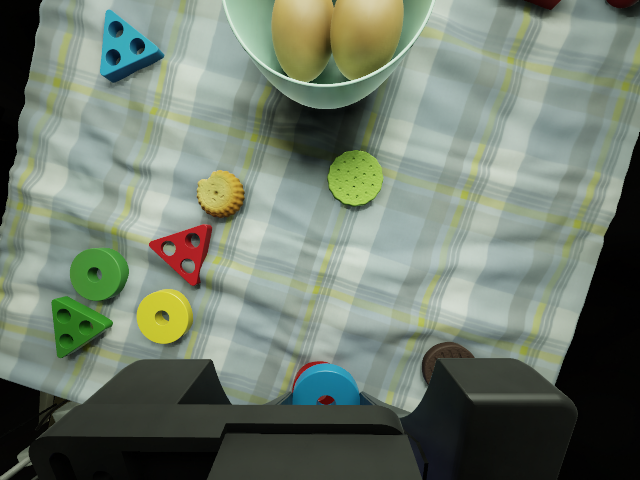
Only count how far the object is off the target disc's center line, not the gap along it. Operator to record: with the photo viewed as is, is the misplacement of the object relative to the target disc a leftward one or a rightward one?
Rightward
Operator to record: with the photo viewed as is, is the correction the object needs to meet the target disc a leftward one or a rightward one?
Leftward
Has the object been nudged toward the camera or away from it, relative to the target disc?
Toward it
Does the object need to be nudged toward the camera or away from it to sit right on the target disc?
Away from it
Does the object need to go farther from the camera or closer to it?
Farther from the camera, by 22 mm.
